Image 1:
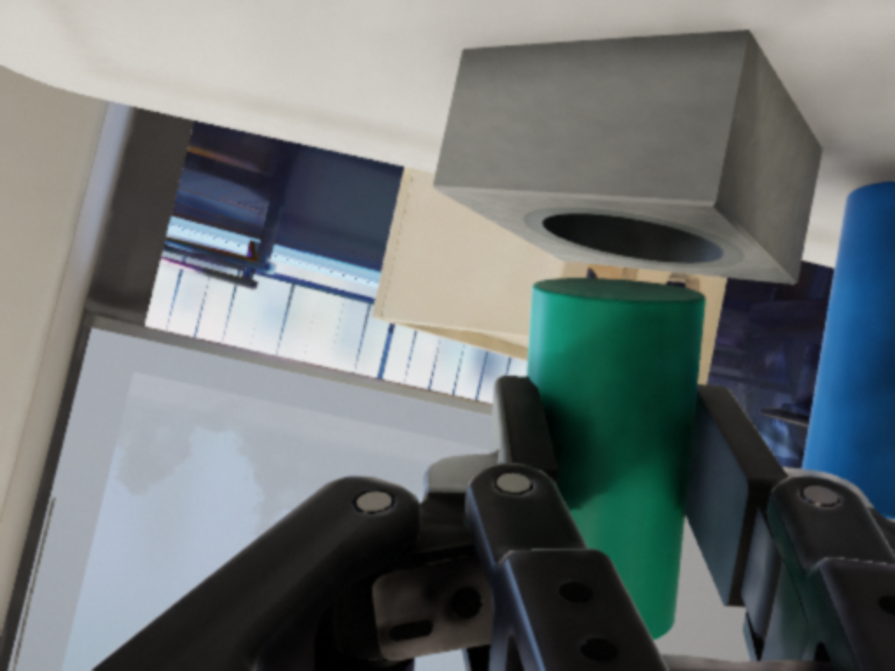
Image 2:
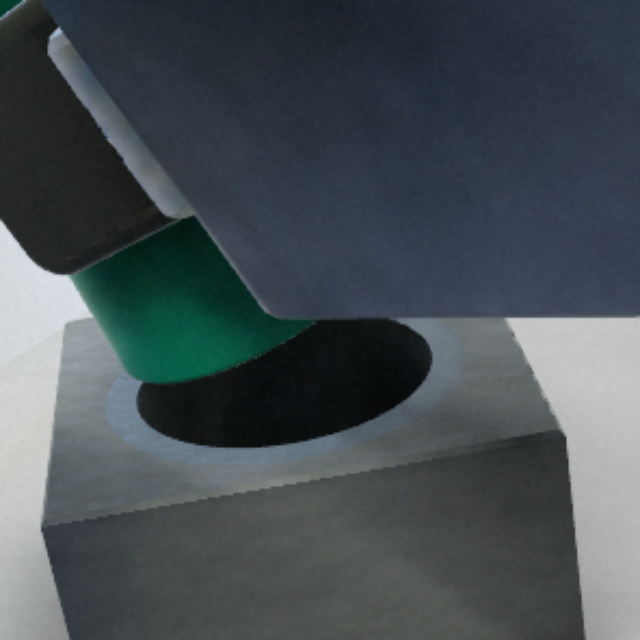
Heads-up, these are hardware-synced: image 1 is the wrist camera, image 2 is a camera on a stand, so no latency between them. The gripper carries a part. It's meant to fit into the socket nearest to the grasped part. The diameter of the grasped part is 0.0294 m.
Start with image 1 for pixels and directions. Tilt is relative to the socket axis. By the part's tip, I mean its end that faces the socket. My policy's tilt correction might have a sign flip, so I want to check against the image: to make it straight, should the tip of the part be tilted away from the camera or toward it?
The tip should be tilted away from the camera.
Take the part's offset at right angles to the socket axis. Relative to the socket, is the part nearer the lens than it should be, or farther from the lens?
Farther
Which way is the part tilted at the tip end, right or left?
Left
